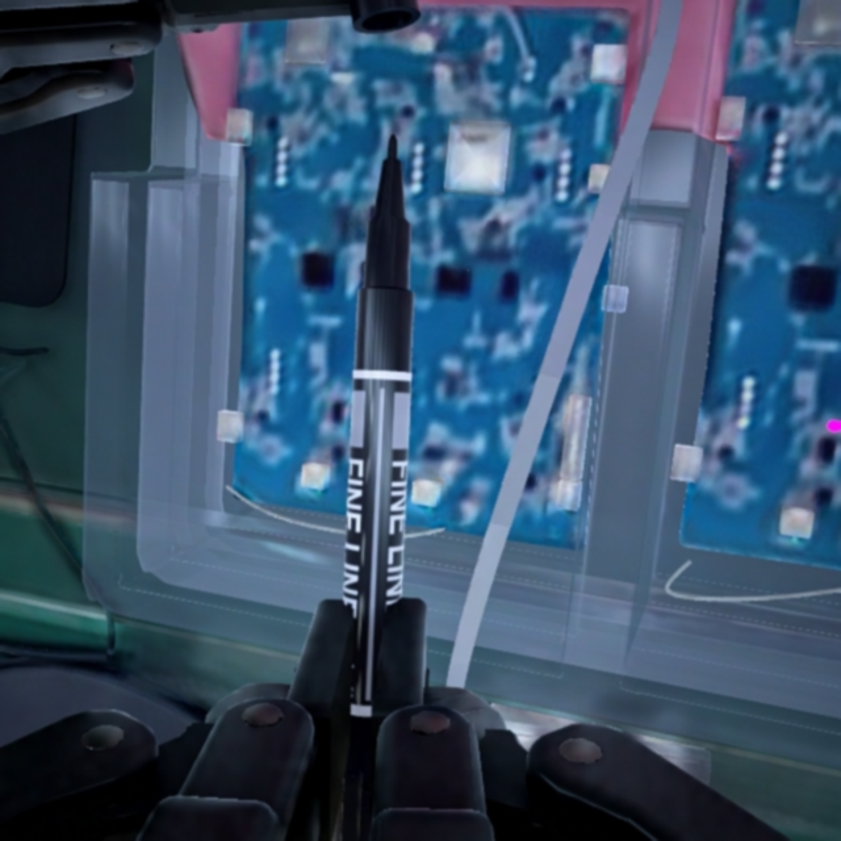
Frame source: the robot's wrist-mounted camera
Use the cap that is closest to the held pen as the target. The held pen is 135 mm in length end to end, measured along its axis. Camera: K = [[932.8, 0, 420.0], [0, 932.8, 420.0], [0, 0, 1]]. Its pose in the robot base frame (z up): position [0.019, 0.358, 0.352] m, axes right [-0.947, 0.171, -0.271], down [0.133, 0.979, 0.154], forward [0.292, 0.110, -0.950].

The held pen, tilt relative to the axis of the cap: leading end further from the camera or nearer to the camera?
further
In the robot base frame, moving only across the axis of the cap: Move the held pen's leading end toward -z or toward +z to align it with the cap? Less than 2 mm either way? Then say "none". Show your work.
Move to the right ≈ 1.9 mm, along [-0.96, 0.01, -0.27]
Move further from the camera ≈ -8.7 mm, along [0.27, 0.03, -0.96]
z: 1.9 × -0.27 + -8.7 × -0.96 = 7.8 mm
Answer: +z
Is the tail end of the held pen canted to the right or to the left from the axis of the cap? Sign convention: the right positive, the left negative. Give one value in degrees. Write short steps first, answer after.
Leading end at x=393, y=134
50 mm back along its center line: x=379, y=430
If it were straight, that would be at x=440, y=426
The difference has a component of 60.4 px to the left
At about 5.84 px/mm, that's 60.4 / 5.84 = 10.3 mm
Its tail end leans asin(10.3 / 50) = 12° that way, so its leading end points to the right
Answer: -12
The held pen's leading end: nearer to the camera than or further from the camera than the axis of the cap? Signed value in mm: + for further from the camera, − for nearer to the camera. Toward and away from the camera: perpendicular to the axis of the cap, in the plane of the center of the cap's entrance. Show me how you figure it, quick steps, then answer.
Leading end at x=393, y=134, cap at x=386, y=20
Gap along the axis ≈ 15.7 mm
Pushed straight in, it lands at x=377, y=40
Its miss has a component of 18.2 px further from the camera
Scale that way ≈ 2.09 px/mm
Offset = 18.2 / 2.09 = 8.7 mm
Answer: +8.7
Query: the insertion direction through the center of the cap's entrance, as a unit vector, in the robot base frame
[0.00, -1.00, -0.03]
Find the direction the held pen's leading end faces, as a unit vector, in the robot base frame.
[-0.18, -0.97, -0.15]
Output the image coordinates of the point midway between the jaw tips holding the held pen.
x=372, y=652
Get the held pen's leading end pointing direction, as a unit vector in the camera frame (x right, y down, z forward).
[0.05, -1.00, -0.02]
